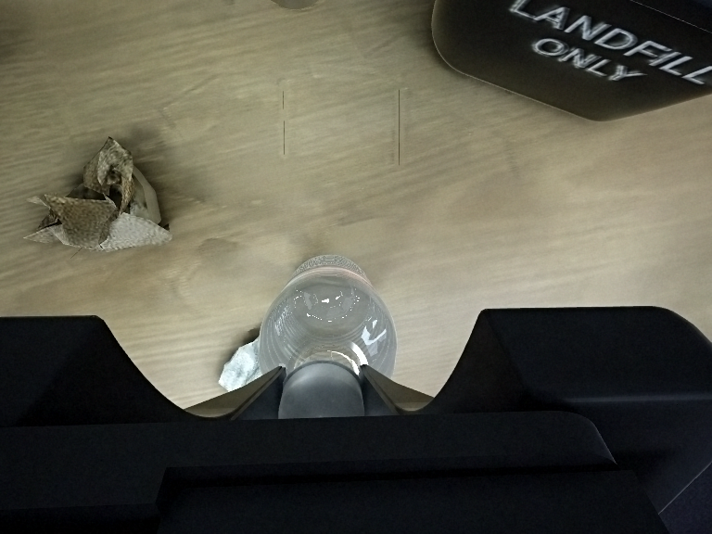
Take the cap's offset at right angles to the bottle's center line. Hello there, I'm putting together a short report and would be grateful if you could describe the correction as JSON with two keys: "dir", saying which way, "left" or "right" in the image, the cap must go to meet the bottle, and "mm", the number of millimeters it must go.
{"dir": "right", "mm": 1.7}

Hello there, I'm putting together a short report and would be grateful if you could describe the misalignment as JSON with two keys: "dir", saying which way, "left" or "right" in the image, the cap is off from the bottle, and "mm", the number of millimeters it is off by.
{"dir": "left", "mm": 1.7}

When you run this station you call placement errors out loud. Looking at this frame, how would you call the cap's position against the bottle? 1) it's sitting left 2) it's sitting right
1

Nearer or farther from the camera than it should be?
farther

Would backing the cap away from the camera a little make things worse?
Yes

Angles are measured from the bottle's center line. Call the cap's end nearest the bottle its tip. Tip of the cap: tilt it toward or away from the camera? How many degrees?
Away, 3°
